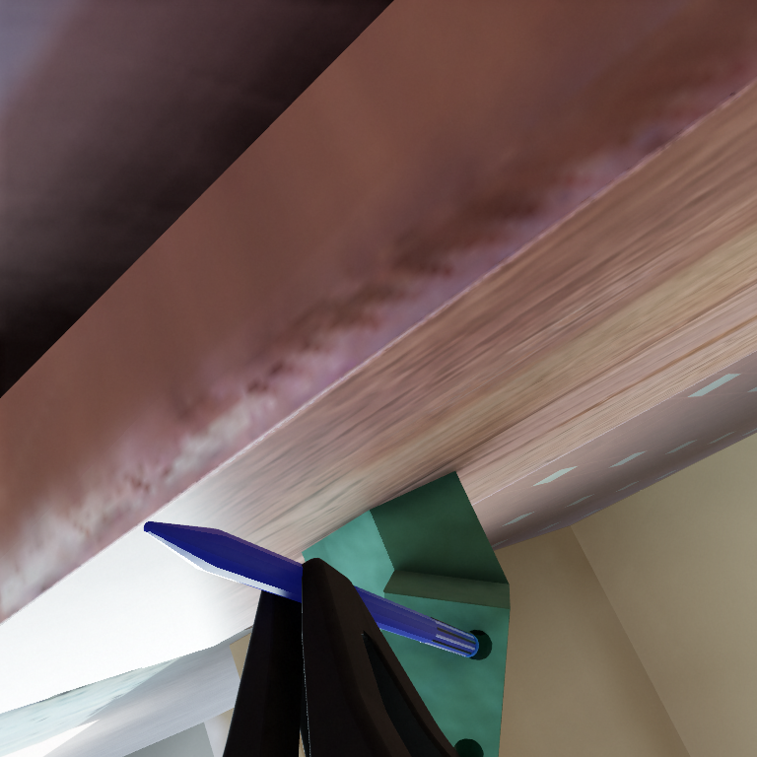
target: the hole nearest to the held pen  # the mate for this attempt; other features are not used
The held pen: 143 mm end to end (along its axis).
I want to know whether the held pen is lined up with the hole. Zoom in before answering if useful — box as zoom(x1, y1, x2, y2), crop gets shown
zoom(430, 600, 570, 740)
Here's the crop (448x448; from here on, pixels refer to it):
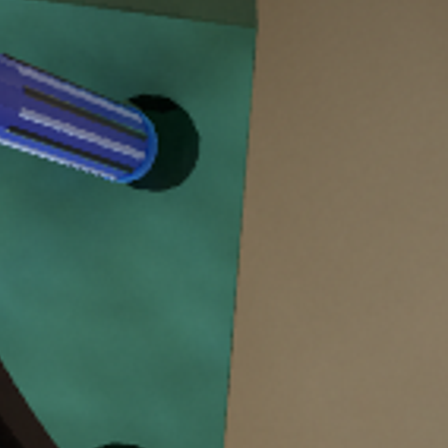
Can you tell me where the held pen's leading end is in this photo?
[127, 145]
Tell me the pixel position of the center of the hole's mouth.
[150, 142]
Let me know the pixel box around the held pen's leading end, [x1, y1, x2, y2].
[93, 108, 161, 183]
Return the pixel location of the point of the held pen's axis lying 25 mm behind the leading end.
[36, 112]
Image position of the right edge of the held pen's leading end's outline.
[162, 150]
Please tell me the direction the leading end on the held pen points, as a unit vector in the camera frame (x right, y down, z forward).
[0.42, 0.42, 0.80]
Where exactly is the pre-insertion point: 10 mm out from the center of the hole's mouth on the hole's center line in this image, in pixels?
[147, 184]
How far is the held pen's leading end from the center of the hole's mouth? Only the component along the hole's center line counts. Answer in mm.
3.4 mm
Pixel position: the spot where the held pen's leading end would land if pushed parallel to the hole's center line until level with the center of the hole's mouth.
[129, 132]
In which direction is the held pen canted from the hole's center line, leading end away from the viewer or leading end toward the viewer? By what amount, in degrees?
away, 25 degrees
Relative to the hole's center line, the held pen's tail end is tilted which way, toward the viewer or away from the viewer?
toward
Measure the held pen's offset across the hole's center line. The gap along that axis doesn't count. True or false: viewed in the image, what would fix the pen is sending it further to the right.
True
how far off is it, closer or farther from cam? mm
closer, 0.7 mm
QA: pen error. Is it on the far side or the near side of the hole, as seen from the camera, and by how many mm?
Near side, 0.7 mm
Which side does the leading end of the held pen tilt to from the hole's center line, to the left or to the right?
right
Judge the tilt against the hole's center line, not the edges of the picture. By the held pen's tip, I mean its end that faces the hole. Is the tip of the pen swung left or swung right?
It's swung right.
